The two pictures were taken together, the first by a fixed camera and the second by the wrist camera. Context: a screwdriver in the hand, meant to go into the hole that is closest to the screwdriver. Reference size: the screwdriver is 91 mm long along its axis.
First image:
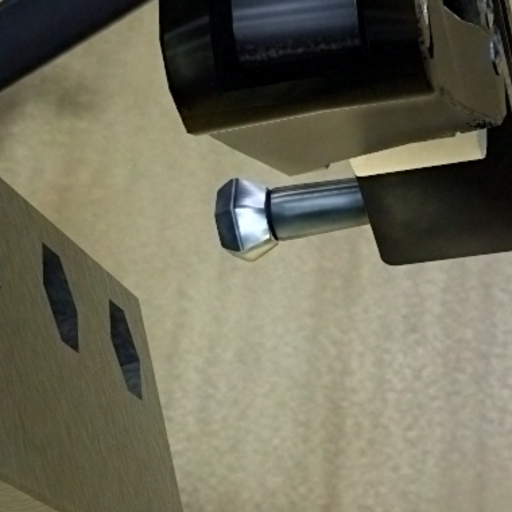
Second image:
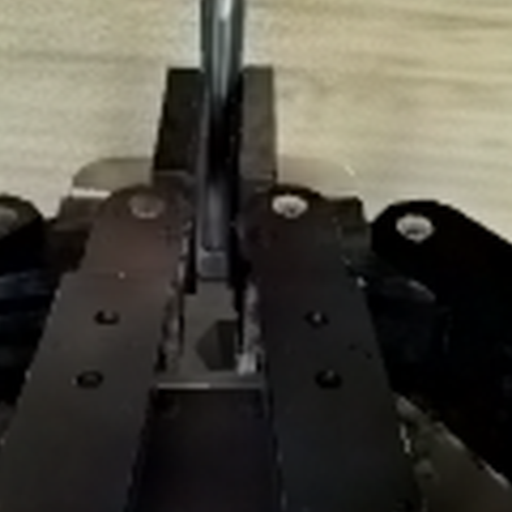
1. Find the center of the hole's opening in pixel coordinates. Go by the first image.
(60, 298)
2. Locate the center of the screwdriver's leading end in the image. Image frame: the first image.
(222, 223)
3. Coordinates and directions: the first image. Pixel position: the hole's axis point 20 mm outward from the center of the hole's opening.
(193, 261)
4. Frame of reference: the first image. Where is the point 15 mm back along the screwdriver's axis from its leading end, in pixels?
(325, 206)
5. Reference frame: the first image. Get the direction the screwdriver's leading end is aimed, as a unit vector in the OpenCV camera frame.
[-0.95, 0.15, 0.27]
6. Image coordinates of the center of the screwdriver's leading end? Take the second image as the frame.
(215, 270)
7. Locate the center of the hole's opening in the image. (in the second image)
(231, 344)
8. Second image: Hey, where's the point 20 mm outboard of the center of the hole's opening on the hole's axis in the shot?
(220, 274)
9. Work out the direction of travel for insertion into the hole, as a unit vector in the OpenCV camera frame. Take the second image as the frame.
[0.08, 0.85, 0.51]
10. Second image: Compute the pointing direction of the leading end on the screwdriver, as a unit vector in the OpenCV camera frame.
[-0.07, 0.86, 0.50]
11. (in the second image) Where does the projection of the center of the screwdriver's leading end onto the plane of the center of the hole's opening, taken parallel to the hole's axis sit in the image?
(230, 363)
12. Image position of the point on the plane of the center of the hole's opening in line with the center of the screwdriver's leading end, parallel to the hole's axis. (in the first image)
(47, 272)
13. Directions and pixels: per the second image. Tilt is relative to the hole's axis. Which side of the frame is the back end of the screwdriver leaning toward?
Right
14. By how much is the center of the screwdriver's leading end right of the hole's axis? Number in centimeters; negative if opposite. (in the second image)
-0.09
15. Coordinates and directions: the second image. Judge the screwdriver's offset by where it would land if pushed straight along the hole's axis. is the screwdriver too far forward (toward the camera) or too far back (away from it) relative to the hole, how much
too far forward, 5.3 mm
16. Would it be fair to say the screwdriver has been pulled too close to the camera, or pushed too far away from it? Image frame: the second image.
pulled
